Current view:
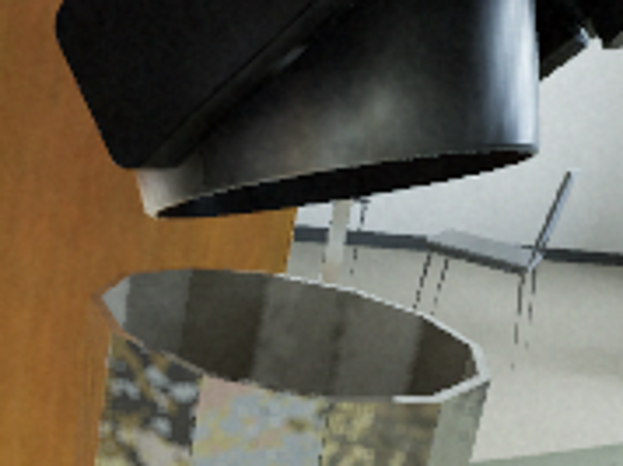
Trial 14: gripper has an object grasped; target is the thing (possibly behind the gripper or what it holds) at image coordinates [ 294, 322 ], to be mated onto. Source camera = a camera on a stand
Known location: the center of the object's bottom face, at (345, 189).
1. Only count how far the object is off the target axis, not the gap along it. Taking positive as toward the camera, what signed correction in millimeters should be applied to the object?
+7.6 mm

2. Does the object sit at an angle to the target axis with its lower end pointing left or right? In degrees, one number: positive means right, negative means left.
21

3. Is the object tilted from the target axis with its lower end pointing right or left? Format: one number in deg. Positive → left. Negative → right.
-21

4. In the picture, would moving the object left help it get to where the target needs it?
Yes

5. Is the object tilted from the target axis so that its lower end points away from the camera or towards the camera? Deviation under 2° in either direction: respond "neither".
Towards

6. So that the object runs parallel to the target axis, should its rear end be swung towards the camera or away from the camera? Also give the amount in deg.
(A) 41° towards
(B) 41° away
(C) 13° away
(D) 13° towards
D
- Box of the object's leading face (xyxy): [147, 149, 541, 223]
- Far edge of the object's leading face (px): (353, 200)
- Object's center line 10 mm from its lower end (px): (332, 112)
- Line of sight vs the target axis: 73°
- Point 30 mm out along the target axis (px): (341, 80)
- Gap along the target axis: 16.4 mm
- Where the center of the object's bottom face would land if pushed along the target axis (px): (321, 310)
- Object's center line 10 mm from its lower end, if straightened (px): (361, 112)
